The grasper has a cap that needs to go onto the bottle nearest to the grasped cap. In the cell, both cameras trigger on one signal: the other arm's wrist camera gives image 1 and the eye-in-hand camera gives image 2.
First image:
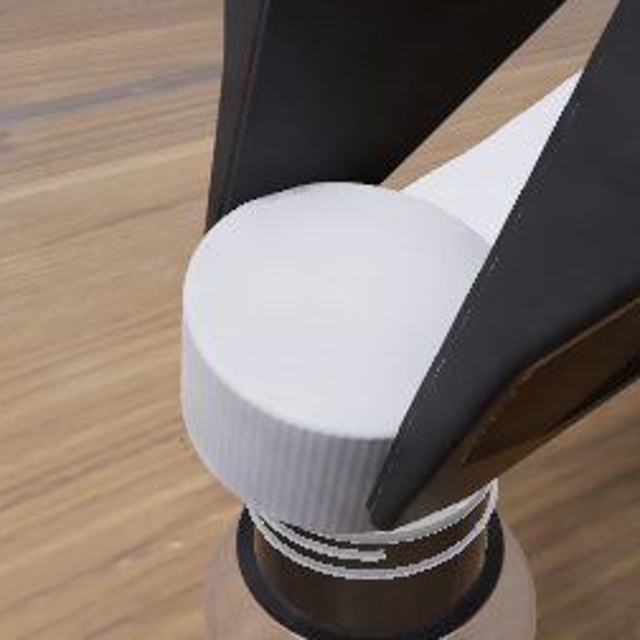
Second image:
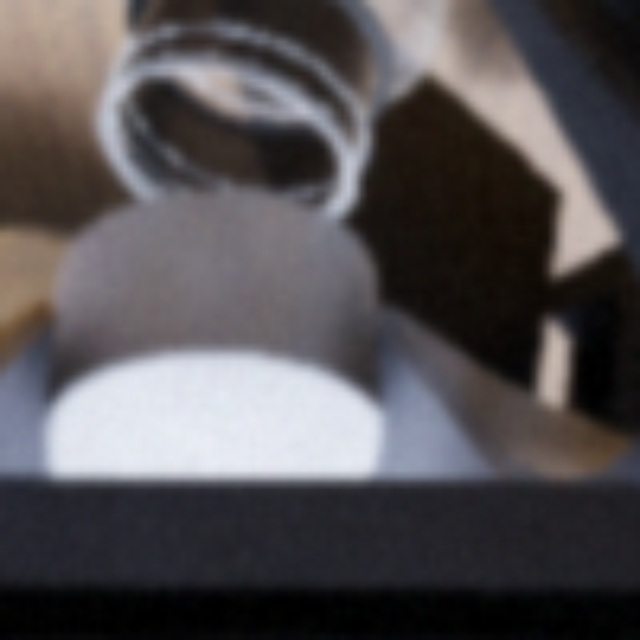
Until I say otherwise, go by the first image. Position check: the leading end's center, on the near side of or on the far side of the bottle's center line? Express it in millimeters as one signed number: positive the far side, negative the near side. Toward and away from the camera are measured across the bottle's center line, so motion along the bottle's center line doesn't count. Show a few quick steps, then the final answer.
The first image: leading end at (337,400), bottle at (370,435)
The second image: leading end at (223,282), bottle at (223,159)
Let g be the gap along the axis, d the offset away from the first image's camera, and s the offset to the right in the first image
s ≈ -4.1 mm
In the first image it looks 4.0 mm out along the axis: 0.75 g + 0.66 d + 0.01 s = 4.0
In the second image it looks 12.5 mm out along the axis: 0.83 g - 0.22 d - 0.52 s = 12.5
Solving: g = 10.8 mm, d = -6.2 mm
Answer: -6.2
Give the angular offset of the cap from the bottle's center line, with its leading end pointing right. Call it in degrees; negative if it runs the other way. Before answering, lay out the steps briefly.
Leading end at (337,400)
10 mm back along its center line: (347,345)
If it were straight, that would be at (336,331)
The difference has a component of 10.9 px right
At about 8.87 px/mm, that's 10.9 / 8.87 = 1.2 mm
Its tail end leans asin(1.2 / 10) = 7° that way, so its leading end points left
Answer: -7
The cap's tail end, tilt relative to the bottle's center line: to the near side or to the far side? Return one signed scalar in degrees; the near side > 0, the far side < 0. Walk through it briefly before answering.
Leading end at (337,400)
10 mm back along its center line: (347,345)
If it were straight, that would be at (336,331)
The difference has a component of 11.8 px to the near side
At about 5.27 px/mm, that's 11.8 / 5.27 = 2.2 mm
Its tail end leans asin(2.2 / 10) = 13° that way, so its leading end points to the far side
Answer: 13
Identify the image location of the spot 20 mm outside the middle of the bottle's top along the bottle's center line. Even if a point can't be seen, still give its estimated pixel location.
(371,307)
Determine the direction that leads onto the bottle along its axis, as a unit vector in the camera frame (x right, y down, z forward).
[0.01, 0.90, 0.44]
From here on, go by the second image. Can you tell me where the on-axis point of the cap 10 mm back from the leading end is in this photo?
(222,370)
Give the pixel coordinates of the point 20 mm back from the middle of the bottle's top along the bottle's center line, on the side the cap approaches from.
(174,316)
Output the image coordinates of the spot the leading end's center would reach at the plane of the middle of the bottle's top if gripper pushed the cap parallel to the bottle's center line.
(247,199)
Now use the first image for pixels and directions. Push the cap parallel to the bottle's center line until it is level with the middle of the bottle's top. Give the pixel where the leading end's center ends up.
(338,470)
